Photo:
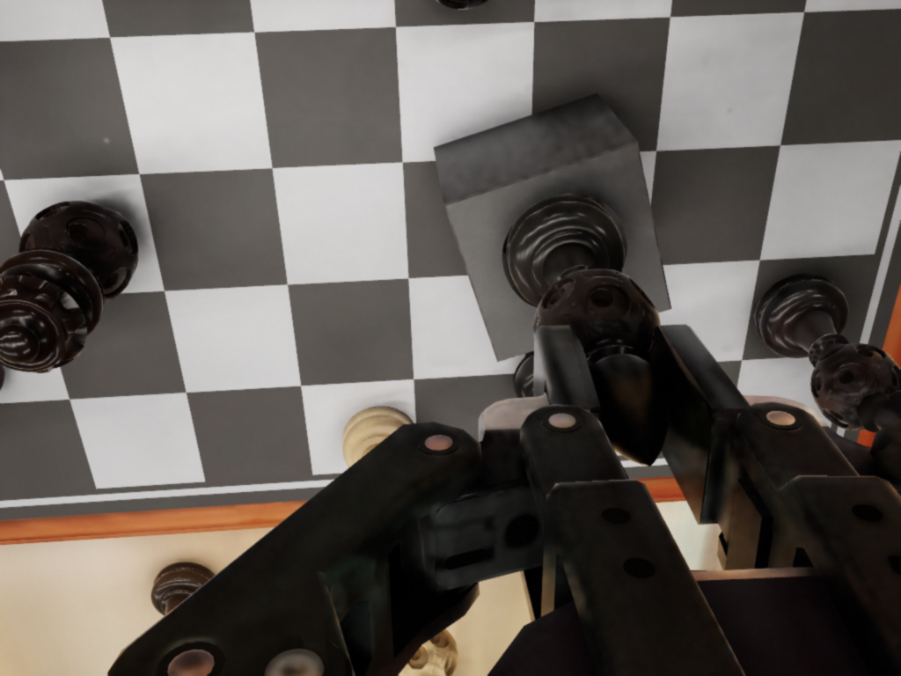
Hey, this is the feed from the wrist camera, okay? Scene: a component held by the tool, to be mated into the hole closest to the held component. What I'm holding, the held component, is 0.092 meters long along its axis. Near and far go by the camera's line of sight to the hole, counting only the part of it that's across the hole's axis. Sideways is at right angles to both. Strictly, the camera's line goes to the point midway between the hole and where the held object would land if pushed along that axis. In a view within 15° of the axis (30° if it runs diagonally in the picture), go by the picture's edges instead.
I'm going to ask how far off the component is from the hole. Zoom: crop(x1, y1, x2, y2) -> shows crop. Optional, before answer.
crop(260, 40, 750, 530)
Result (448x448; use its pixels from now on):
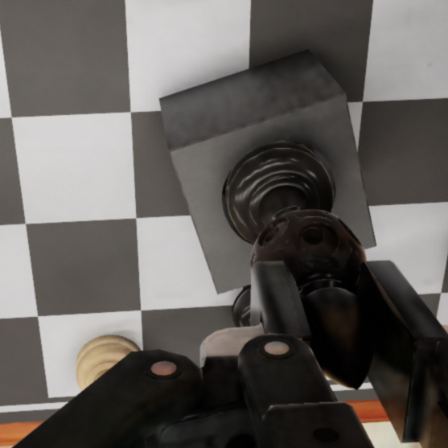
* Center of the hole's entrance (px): (279,196)
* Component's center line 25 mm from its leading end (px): (290,228)
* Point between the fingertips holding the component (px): (320,301)
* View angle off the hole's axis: 28 deg
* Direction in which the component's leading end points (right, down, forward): [-0.04, -0.50, 0.87]
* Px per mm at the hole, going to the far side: 3.0
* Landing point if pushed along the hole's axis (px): (271,181)

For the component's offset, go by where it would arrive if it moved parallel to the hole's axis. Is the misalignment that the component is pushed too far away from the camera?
No

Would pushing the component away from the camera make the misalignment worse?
No

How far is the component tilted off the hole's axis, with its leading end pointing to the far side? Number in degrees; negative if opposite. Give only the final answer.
1

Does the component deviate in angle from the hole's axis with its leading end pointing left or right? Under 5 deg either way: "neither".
neither
